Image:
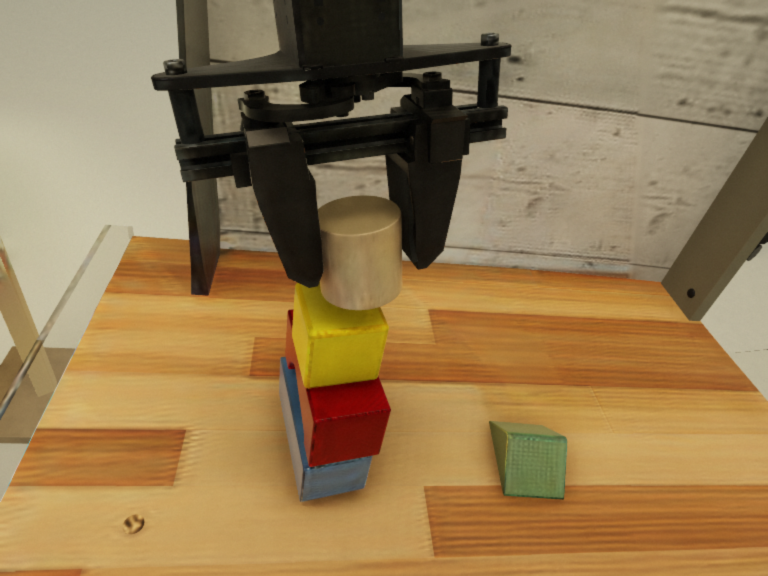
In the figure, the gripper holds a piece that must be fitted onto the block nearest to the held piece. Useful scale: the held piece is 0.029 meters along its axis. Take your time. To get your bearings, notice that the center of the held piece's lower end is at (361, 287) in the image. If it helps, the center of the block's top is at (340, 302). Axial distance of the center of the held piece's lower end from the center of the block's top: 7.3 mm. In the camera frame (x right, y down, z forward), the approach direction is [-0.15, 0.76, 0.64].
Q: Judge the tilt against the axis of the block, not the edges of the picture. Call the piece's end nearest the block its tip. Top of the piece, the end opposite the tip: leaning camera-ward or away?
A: Away
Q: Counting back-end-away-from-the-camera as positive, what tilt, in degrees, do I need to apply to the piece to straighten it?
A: -6.1 degrees
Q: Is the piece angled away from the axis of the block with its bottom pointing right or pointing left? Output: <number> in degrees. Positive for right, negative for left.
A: 10.6
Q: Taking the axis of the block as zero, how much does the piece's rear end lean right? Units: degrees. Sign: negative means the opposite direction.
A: -10.6
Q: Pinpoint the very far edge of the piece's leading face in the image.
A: (365, 266)
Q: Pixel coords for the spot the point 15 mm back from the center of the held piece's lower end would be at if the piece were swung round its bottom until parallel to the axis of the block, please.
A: (367, 253)
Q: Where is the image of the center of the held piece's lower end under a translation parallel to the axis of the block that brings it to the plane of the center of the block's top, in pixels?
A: (359, 302)
